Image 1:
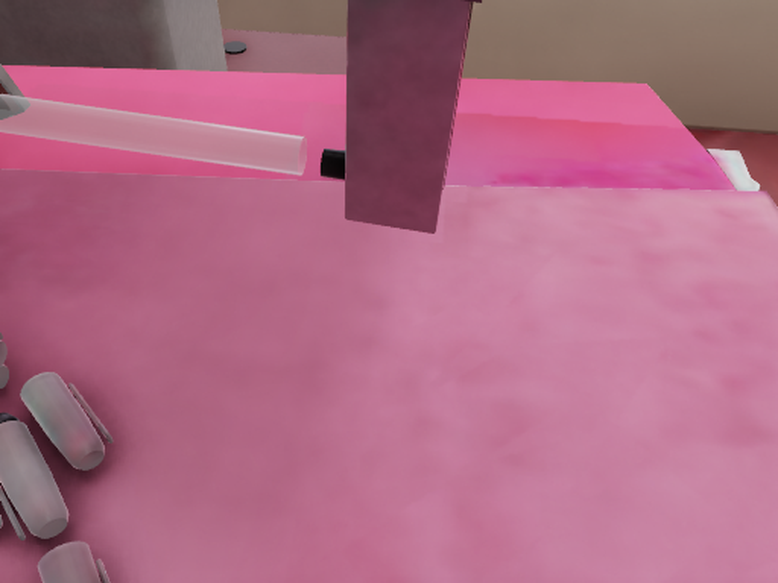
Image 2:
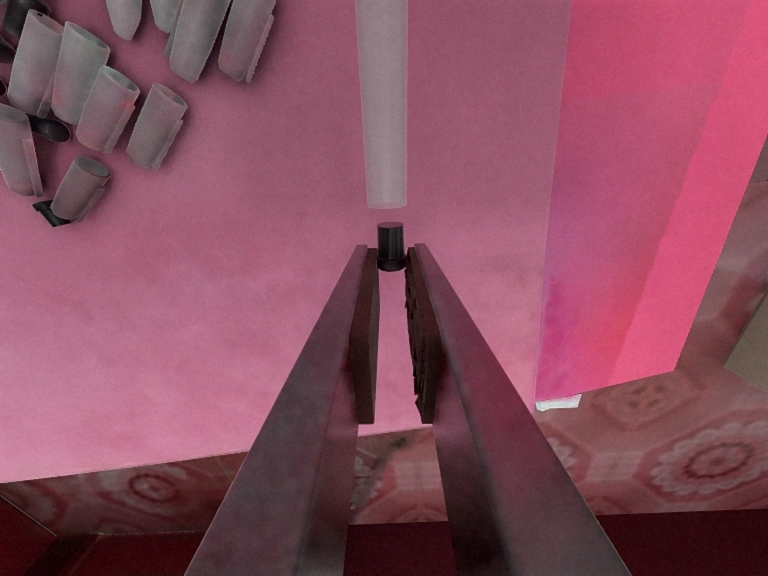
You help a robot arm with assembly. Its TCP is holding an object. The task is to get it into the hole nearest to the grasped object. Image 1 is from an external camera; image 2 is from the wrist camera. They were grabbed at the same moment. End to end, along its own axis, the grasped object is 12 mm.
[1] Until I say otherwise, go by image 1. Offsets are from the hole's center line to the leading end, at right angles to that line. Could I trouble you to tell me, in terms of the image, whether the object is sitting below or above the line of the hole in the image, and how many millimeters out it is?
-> Below, 0.9 mm

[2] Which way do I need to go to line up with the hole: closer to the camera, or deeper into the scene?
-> Closer to the camera.

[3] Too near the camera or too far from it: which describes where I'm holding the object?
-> Too far from it.

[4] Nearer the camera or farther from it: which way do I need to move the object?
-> Nearer the camera.
